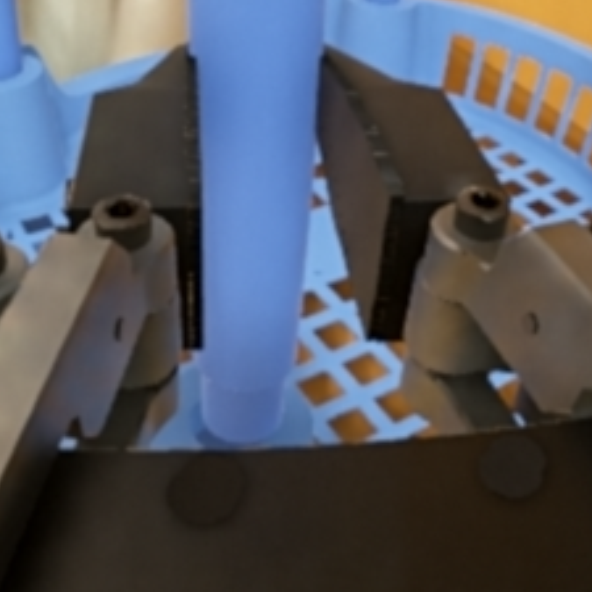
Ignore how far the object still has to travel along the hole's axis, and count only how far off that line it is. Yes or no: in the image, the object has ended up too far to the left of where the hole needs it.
No
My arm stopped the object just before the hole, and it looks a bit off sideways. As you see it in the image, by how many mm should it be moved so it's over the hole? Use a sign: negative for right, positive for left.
+2.9 mm
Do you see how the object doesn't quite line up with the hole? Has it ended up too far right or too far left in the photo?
It's ended up too far right.
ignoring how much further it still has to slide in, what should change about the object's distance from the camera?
make it farther
